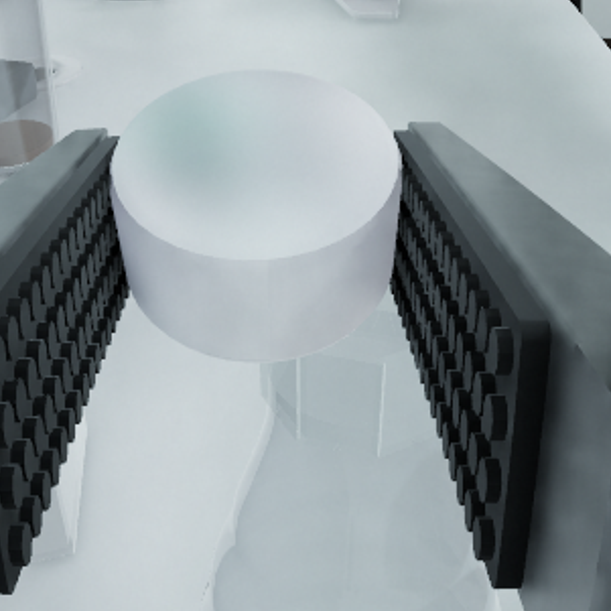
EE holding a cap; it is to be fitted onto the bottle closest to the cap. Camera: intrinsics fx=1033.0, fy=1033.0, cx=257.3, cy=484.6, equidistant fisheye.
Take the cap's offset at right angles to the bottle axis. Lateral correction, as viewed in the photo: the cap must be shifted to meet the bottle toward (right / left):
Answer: Right
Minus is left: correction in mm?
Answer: 13.5 mm
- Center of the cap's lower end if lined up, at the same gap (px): (366, 260)
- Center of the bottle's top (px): (365, 298)
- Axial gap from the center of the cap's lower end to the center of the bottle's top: 0.58 cm
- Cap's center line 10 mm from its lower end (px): (257, 207)
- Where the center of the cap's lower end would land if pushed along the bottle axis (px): (260, 301)
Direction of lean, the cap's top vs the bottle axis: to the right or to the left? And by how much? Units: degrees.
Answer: 1° right
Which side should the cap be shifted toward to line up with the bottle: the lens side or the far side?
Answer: the far side
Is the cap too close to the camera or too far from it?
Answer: Too close
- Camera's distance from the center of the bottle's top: 13.4 cm
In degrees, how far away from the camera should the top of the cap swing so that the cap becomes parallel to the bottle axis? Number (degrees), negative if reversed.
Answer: +16
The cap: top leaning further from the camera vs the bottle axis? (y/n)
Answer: No
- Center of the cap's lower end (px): (259, 263)
